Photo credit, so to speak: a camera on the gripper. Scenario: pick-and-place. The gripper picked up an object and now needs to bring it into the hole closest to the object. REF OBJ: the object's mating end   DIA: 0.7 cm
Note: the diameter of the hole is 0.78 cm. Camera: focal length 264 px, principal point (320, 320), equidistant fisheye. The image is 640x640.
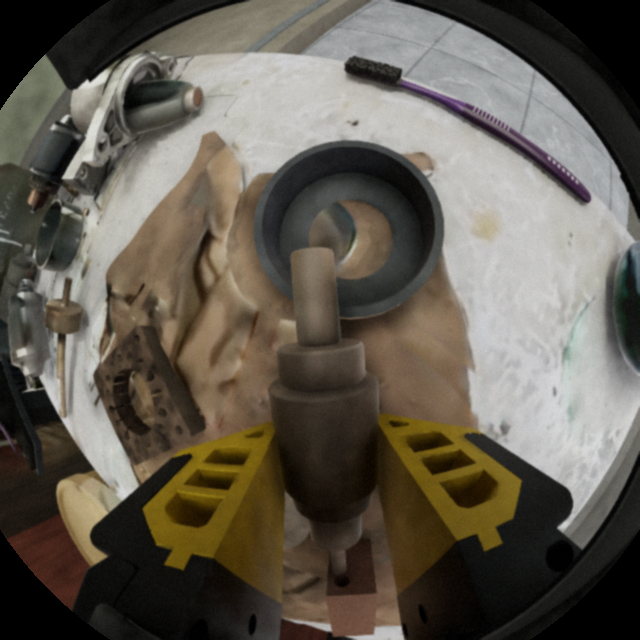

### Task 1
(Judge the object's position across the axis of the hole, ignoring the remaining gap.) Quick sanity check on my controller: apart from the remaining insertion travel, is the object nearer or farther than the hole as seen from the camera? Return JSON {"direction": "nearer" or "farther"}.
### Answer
{"direction": "farther"}

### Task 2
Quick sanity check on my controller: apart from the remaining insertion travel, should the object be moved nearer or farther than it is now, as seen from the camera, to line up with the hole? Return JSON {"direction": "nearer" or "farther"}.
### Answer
{"direction": "nearer"}

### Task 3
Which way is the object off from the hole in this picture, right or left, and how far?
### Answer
Left, 0.7 mm

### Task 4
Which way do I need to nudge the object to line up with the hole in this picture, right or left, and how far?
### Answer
Right, 0.7 mm

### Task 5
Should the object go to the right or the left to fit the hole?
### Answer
It should go to the right.

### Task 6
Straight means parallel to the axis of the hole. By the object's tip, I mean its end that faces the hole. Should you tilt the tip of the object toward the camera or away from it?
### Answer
toward

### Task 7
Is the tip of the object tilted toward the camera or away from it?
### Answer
away
